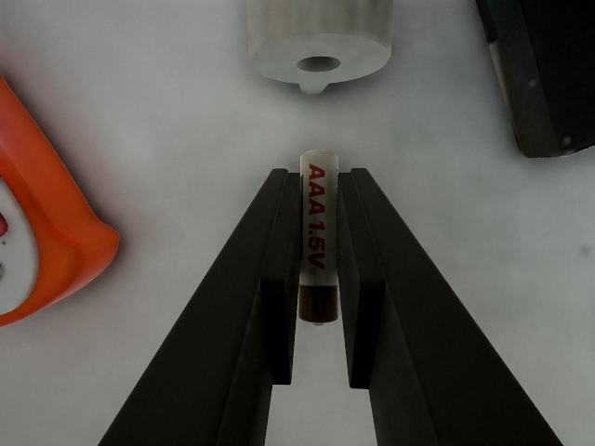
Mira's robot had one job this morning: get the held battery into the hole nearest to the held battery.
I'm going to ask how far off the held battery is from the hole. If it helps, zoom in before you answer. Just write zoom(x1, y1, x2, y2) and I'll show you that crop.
zoom(100, 0, 460, 360)
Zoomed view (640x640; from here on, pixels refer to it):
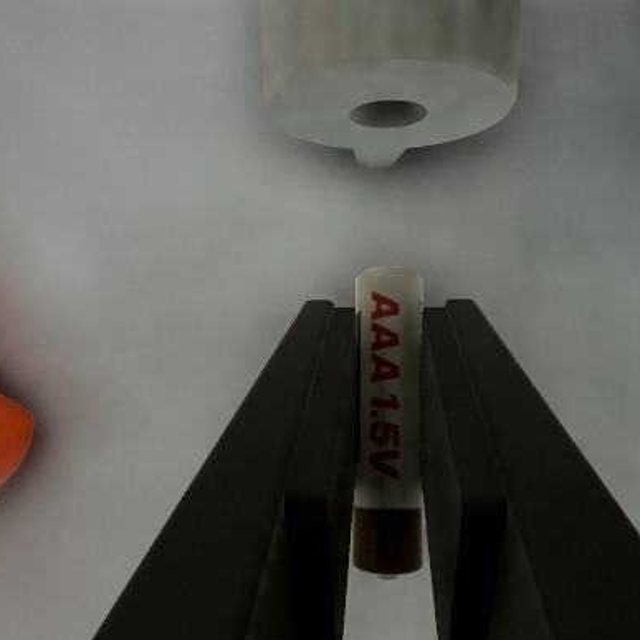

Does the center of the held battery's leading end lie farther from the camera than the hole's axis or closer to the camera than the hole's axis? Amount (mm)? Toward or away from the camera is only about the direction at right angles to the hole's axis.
Farther, 0.5 mm

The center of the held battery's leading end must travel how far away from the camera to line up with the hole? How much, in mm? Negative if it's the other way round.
-0.5

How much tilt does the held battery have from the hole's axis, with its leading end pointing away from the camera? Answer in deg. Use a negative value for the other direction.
19
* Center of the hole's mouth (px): x=388, y=115
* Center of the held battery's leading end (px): x=388, y=277
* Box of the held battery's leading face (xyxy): [355, 264, 422, 288]
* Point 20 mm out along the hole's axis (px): x=387, y=259
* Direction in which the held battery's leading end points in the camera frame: [0.01, -0.99, 0.13]
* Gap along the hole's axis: 22.7 mm
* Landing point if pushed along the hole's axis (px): x=389, y=116
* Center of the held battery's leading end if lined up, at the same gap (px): x=387, y=277
